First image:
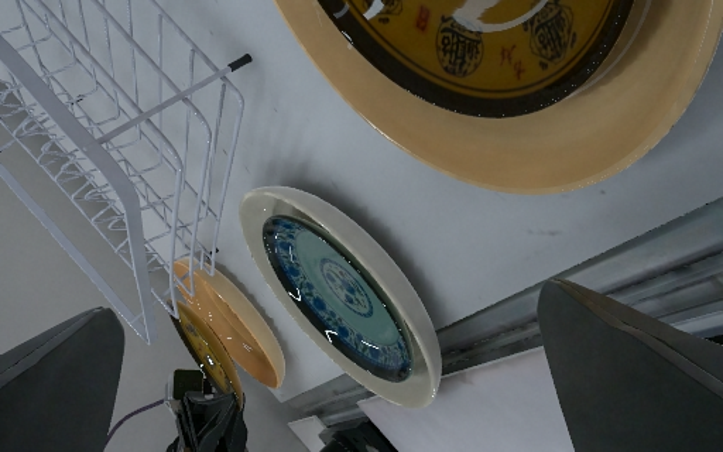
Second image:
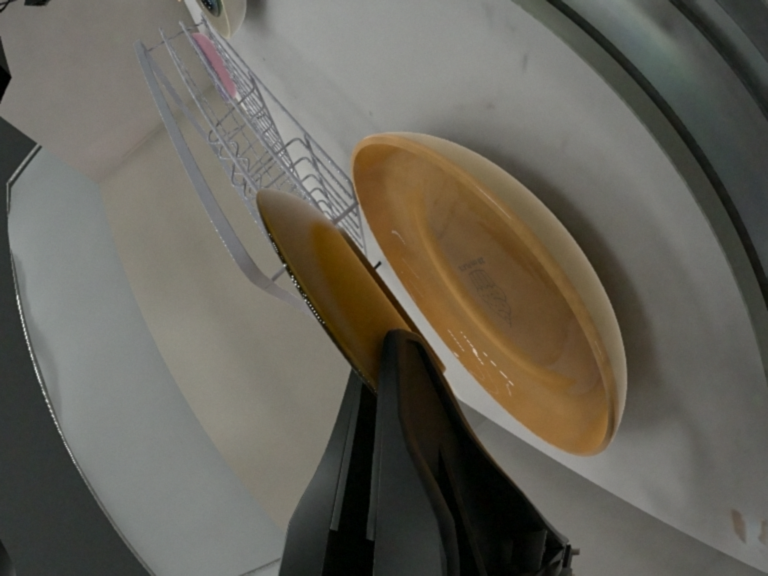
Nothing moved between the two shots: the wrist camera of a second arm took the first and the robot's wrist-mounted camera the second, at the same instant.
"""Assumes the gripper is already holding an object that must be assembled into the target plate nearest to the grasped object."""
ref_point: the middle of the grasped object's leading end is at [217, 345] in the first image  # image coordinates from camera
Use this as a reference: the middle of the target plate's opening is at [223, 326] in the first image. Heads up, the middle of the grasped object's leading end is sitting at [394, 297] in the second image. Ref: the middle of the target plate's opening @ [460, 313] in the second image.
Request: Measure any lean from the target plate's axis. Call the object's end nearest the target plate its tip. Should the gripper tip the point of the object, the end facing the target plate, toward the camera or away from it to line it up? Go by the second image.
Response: Away from it

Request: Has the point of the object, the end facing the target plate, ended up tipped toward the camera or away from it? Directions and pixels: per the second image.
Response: Toward the camera

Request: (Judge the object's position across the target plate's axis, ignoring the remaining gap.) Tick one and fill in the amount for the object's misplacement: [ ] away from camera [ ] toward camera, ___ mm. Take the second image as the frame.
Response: Toward camera, 15.1 mm

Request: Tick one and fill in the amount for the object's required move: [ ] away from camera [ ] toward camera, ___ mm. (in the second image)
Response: Away from camera, 15.1 mm
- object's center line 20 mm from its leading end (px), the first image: [201, 356]
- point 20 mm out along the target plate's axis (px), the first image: [210, 337]
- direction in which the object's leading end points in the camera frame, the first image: [0.76, -0.49, 0.42]
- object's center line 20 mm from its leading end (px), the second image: [360, 322]
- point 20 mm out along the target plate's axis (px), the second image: [430, 336]
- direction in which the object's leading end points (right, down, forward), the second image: [0.81, -0.59, 0.00]
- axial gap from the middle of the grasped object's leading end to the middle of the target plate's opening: 0.0248 m
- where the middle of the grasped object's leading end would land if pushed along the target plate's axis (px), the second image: [435, 267]
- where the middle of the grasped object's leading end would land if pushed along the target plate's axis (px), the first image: [233, 331]
